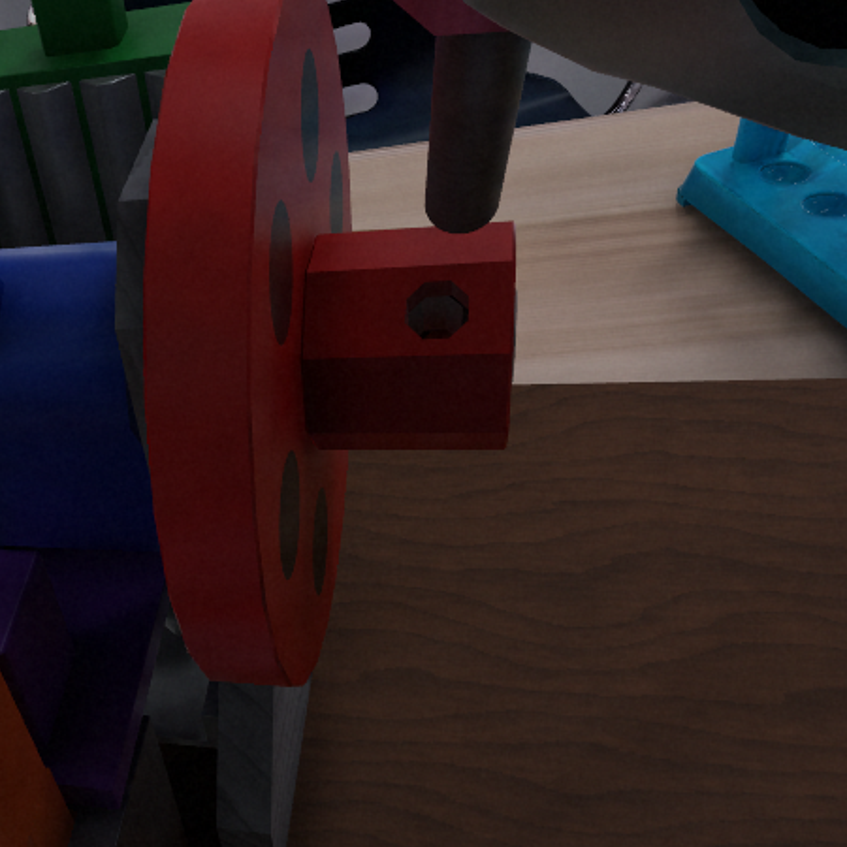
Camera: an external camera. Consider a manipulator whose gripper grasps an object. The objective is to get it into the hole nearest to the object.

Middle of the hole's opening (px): (436, 310)
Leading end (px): (460, 213)
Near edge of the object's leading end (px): (462, 242)
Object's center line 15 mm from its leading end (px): (475, 100)
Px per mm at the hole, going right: 10.9
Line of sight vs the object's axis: 26 degrees
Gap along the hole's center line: 29.3 mm
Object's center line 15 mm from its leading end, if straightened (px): (457, 118)
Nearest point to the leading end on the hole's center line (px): (424, 188)
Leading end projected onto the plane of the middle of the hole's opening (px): (463, 330)
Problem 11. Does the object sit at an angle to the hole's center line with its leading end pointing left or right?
Left
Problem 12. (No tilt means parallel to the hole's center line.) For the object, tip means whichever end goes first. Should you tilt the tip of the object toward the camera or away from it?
away
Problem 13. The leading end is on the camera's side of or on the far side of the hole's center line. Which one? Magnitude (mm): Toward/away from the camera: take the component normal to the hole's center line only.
2.4 mm to the camera's side
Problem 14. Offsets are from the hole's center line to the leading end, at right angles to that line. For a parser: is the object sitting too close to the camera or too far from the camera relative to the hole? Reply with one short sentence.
It is too close to the camera.
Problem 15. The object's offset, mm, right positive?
2.3 mm
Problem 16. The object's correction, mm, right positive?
-2.3 mm
